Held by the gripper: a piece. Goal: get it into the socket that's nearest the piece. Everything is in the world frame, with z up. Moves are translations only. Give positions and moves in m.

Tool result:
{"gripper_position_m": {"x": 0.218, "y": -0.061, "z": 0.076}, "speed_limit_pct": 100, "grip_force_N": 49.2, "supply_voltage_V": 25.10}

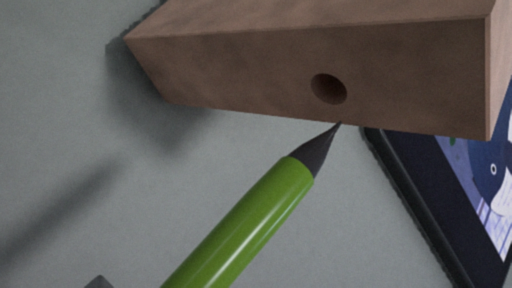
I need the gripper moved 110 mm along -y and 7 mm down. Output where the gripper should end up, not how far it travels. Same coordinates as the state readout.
{"x": 0.218, "y": -0.171, "z": 0.069}
